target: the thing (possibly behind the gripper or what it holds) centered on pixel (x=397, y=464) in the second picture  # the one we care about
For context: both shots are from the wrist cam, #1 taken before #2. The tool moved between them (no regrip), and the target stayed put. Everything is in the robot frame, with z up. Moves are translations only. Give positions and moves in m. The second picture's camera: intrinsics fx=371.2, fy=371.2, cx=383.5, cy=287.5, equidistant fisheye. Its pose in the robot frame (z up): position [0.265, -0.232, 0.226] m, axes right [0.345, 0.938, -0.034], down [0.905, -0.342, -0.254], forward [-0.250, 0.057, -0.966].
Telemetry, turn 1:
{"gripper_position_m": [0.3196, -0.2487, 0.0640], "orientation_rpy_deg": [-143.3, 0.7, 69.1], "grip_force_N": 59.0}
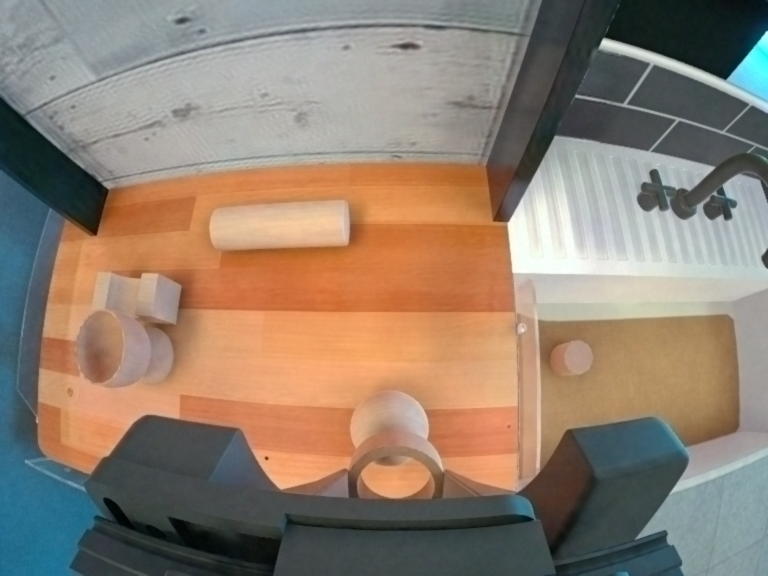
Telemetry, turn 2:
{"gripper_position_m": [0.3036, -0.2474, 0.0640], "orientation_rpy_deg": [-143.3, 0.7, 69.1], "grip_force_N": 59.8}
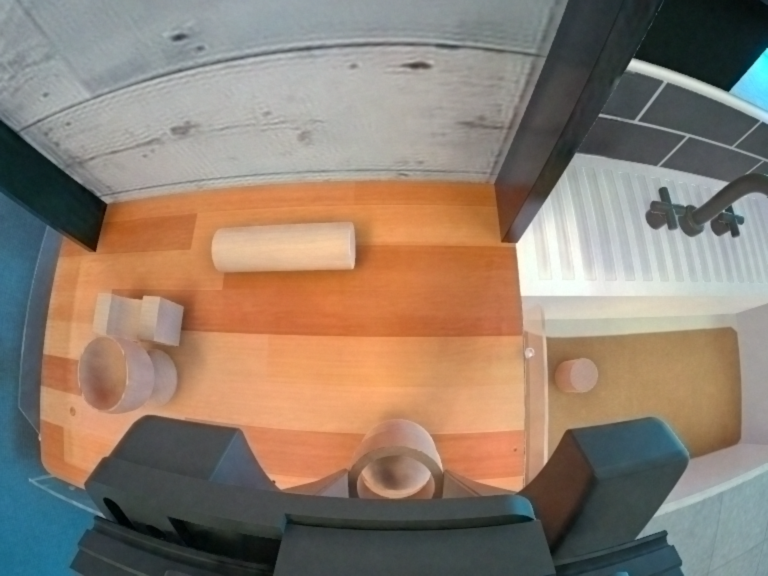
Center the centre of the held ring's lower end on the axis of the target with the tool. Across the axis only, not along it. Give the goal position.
[0.3032, -0.2464, 0.0640]
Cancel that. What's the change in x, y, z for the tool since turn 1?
[-0.0160, 0.0013, 0.0000]
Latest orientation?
[-143.3, 0.7, 69.1]
